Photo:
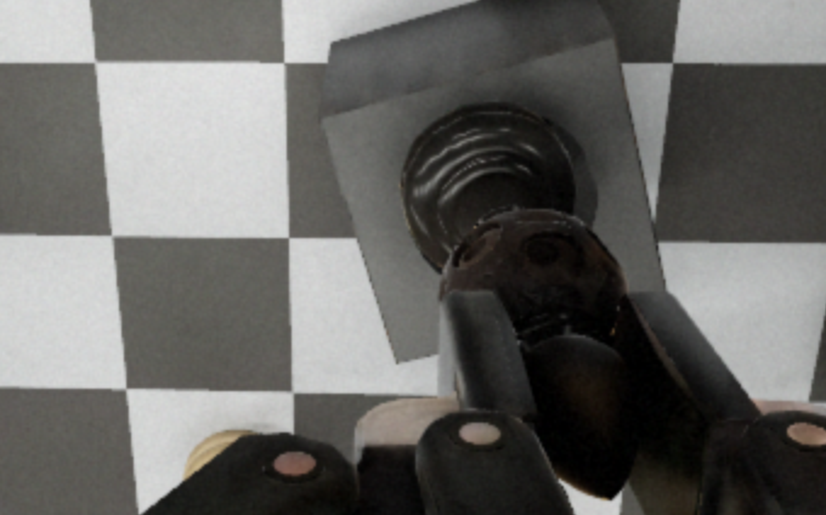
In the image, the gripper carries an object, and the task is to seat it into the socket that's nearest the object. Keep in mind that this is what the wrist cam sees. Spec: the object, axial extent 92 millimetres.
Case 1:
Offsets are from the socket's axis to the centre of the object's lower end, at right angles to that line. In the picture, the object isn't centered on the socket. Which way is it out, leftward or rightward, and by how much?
Leftward, 2.8 mm
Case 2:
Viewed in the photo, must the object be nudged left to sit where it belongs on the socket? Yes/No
No
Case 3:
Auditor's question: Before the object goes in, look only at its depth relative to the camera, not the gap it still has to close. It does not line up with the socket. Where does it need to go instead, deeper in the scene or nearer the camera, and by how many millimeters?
Deeper in the scene, 5.9 mm
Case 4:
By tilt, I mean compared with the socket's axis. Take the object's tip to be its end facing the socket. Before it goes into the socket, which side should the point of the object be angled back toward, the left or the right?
It should be angled back toward the right.
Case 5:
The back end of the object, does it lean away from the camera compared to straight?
Yes
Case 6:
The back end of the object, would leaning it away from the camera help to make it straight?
No
